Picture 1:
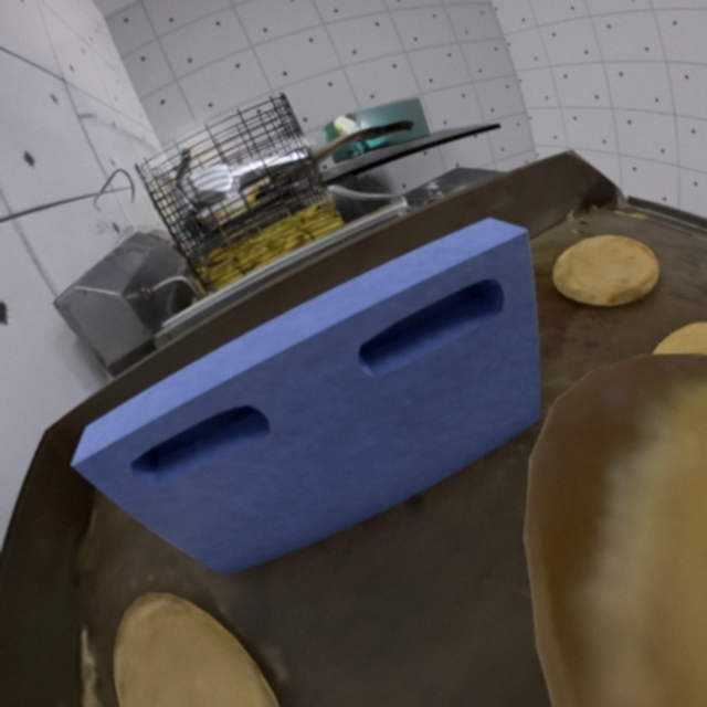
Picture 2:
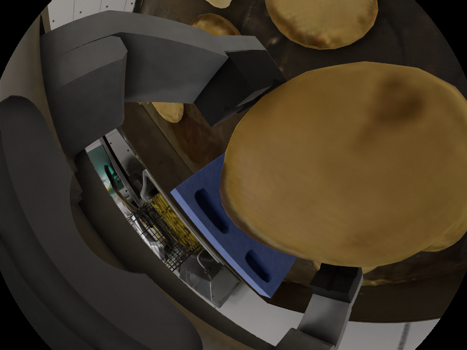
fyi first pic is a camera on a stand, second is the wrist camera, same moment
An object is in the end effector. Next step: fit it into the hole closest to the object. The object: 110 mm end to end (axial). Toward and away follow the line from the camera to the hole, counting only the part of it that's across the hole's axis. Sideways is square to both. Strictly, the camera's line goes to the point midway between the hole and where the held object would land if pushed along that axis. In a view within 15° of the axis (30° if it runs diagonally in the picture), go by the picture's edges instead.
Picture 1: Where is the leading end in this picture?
[571, 393]
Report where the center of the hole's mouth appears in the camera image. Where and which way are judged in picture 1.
[437, 325]
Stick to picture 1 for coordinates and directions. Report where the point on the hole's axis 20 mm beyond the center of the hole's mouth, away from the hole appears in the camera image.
[479, 363]
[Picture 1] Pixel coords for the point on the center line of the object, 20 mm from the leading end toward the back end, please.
[676, 470]
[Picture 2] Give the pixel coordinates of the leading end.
[234, 216]
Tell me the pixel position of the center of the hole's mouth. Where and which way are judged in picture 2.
[213, 211]
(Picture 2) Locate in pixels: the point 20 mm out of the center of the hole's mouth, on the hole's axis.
[224, 209]
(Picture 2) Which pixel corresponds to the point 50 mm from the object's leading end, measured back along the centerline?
[300, 204]
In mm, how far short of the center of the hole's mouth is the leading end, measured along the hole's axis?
47.7 mm
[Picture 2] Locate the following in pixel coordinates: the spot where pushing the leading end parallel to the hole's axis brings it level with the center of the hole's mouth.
[203, 220]
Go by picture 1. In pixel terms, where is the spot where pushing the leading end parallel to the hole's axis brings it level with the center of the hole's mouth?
[427, 285]
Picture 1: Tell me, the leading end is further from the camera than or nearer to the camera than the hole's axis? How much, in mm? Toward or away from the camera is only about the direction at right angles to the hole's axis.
nearer, 10.1 mm
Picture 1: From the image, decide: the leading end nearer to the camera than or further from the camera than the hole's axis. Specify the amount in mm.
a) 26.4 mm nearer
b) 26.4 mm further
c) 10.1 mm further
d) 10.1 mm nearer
d
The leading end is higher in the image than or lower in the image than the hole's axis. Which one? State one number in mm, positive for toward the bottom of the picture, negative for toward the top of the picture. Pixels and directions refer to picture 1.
-6.6
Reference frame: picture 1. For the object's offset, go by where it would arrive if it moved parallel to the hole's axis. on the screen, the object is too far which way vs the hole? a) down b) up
b
